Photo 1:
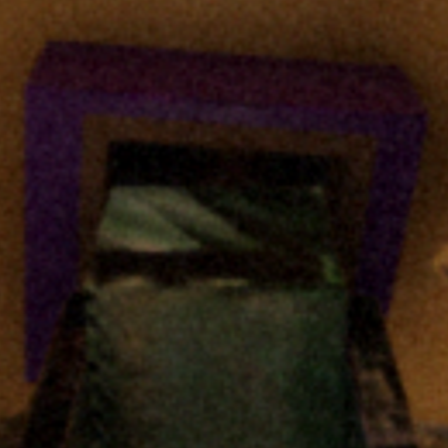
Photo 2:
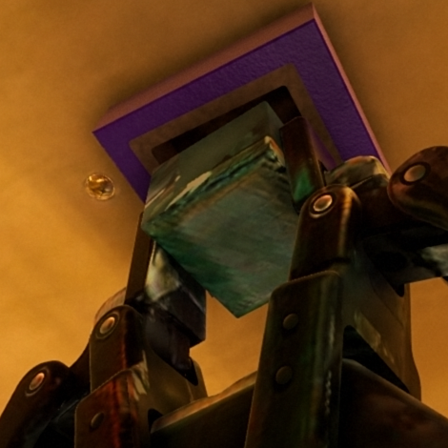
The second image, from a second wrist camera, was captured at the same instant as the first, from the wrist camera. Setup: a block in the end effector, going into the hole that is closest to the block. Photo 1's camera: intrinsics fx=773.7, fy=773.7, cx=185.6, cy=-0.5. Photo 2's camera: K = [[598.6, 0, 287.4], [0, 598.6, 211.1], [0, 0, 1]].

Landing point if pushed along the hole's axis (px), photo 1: [219, 267]
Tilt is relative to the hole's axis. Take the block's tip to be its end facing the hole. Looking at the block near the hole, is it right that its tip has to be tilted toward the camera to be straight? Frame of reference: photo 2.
No
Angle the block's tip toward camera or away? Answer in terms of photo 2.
away
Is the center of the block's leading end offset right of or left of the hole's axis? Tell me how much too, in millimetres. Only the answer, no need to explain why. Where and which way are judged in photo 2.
Left, 2 mm
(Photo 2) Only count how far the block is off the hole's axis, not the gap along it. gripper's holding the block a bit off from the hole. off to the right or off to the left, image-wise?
to the left
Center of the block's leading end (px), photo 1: [219, 286]
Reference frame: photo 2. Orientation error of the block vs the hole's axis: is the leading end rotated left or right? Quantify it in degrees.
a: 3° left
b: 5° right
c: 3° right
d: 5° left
d
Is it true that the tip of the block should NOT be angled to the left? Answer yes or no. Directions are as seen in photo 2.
yes
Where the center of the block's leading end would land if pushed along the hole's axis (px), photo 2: [249, 176]
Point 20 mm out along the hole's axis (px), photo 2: [251, 217]
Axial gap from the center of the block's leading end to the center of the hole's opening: 5 mm
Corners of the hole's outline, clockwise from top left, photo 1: [107, 139], [354, 157], [318, 360], [98, 344]
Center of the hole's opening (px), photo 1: [219, 256]
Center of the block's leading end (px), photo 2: [248, 184]
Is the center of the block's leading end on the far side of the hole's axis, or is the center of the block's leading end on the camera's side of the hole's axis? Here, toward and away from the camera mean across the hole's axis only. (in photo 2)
Camera's side
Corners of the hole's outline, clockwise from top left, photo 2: [149, 149], [284, 83], [353, 214], [229, 266]
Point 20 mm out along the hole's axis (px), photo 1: [221, 337]
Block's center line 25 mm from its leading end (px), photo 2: [252, 238]
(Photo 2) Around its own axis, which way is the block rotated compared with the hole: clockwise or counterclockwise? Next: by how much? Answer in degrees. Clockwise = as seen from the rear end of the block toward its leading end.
Counterclockwise, 6°
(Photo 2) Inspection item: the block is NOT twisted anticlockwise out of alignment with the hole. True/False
False
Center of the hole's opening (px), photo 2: [254, 182]
